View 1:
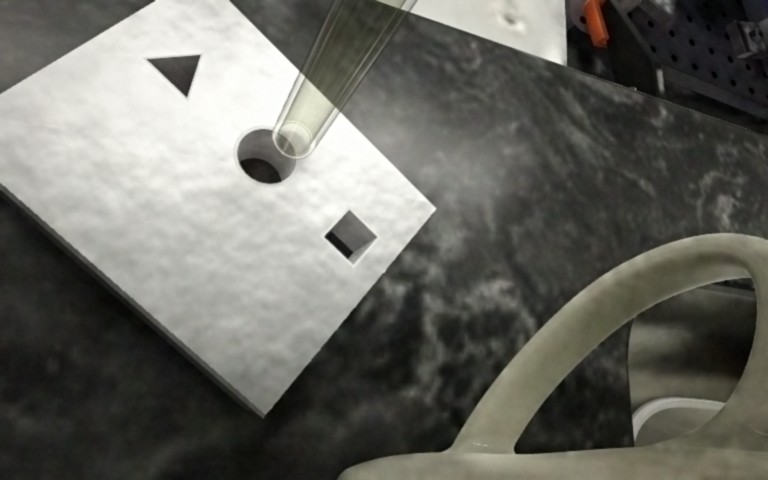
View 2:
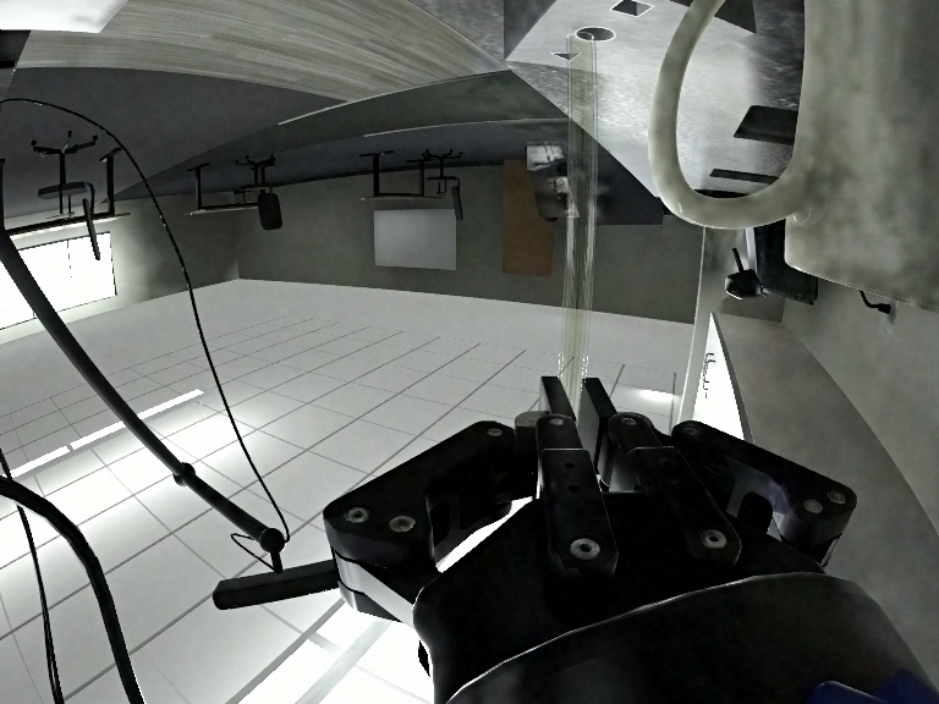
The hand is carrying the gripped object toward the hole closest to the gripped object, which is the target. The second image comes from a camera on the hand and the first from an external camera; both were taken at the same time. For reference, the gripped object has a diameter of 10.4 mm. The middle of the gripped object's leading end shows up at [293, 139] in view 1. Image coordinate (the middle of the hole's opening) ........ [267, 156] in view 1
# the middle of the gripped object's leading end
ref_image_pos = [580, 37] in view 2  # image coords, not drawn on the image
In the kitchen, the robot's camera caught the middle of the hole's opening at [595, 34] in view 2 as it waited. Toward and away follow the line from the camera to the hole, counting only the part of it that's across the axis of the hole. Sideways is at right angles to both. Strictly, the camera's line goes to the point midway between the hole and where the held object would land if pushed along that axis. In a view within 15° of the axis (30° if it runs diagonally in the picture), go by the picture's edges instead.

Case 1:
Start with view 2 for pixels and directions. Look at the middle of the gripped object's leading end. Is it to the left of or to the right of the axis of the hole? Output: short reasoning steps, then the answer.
Leading end at [580, 37], hole at [595, 34]
Gap along the axis ≈ 3.0 mm
Pushed straight in, it lands at [580, 29]
Its miss has a component of 14.4 px to the left
Scale that way ≈ 2.77 px/mm
Offset = 14.4 / 2.77 = 5.2 mm
Final answer: Left
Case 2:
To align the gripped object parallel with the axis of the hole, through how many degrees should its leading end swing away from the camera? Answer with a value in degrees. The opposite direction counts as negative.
-1
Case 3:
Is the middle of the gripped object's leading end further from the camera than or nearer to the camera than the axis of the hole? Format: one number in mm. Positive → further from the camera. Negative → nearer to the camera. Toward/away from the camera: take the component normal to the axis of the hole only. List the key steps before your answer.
View 2: leading end at [580, 37], hole at [595, 34]
View 1: leading end at [293, 139], hole at [267, 156]
Let g be the gap along the axis, d the offset away from view 2's camera, and s the offset to the right in view 2
s ≈ -5.2 mm
In view 2 it looks 1.1 mm out along the axis: 0.92 g + 0.39 d + 0.01 s = 1.1
In view 1 it looks 3.9 mm across the axis (right is positive): -1.0 d + 0.06 s = 3.9
Solving: g = 3.0 mm, d = -4.2 mm
Final answer: -4.2
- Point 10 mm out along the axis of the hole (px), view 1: [275, 138]
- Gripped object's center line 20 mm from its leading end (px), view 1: [317, 98]
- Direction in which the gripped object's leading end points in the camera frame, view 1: [-0.40, 0.23, 0.89]
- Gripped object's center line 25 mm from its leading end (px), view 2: [582, 100]
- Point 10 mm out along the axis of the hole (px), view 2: [596, 58]
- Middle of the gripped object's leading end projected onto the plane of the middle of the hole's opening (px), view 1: [291, 144]
